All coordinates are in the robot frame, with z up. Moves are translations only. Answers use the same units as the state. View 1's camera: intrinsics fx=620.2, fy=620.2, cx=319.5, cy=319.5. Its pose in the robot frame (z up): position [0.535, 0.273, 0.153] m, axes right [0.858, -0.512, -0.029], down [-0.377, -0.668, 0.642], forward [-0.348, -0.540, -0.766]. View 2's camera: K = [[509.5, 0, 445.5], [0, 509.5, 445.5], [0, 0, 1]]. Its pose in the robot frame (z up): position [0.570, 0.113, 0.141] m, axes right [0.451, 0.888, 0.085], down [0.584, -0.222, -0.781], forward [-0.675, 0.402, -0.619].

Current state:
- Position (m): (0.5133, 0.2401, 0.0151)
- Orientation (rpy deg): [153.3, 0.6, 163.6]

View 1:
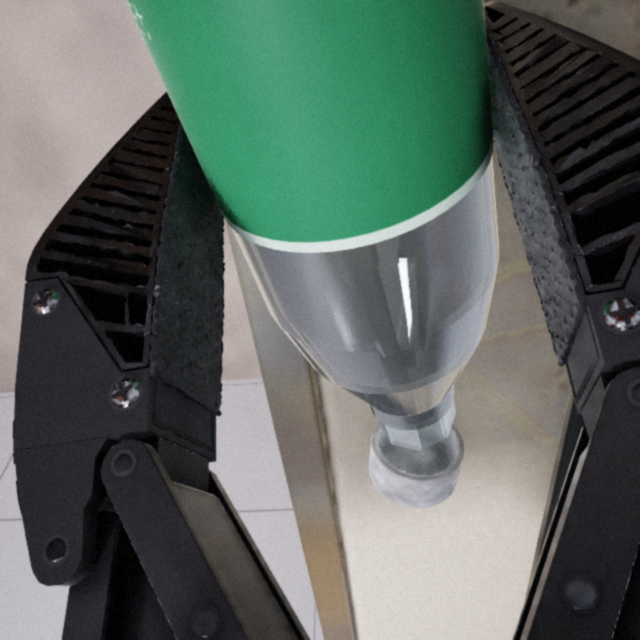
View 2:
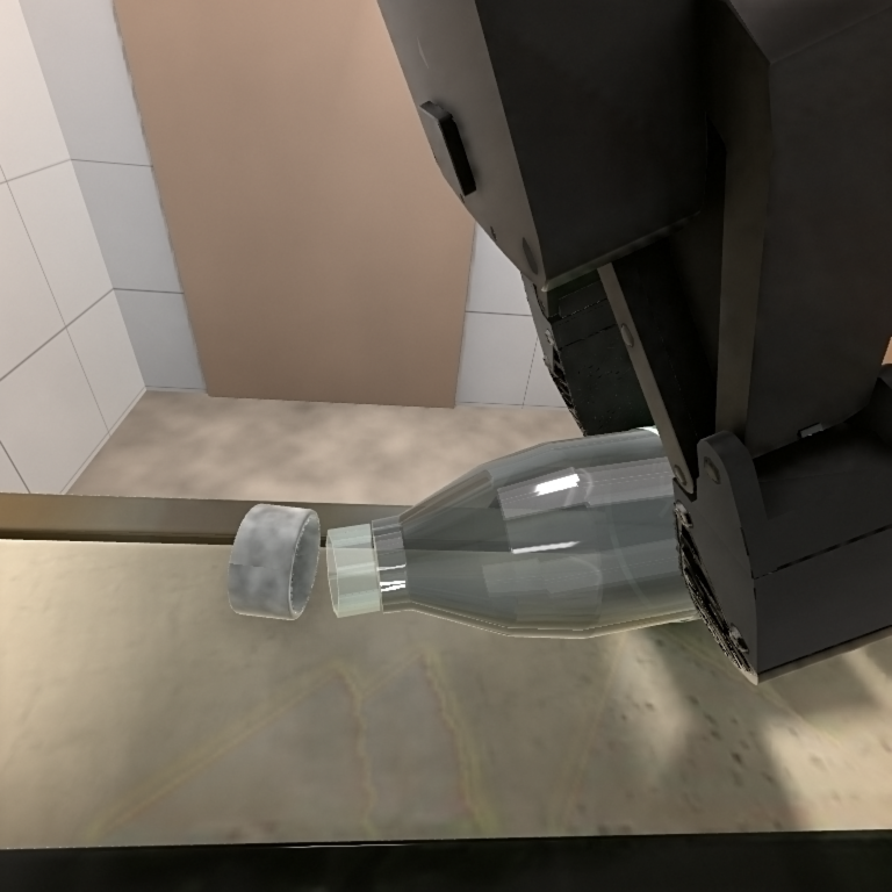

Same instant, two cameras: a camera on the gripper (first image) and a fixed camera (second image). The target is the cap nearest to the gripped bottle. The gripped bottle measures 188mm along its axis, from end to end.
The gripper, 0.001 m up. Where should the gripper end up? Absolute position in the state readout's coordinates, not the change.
(0.5133, 0.2401, 0.0161)
